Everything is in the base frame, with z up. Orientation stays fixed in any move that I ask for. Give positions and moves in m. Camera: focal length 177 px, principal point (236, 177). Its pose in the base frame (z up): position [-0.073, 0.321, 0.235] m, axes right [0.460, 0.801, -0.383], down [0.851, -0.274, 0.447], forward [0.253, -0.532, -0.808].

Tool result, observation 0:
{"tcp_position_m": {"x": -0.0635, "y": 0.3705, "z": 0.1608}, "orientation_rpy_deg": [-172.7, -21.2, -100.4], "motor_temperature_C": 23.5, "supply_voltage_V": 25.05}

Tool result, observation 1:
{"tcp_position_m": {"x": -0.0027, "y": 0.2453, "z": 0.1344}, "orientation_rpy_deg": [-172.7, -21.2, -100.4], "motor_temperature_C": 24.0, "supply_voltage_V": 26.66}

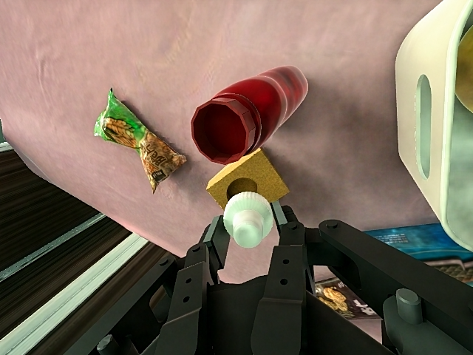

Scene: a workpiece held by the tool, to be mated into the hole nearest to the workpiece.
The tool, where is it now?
{"x": -0.0027, "y": 0.2453, "z": 0.1344}

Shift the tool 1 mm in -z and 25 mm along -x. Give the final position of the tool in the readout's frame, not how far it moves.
{"x": -0.0277, "y": 0.2453, "z": 0.1334}

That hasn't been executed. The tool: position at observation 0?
{"x": -0.0635, "y": 0.3705, "z": 0.1608}
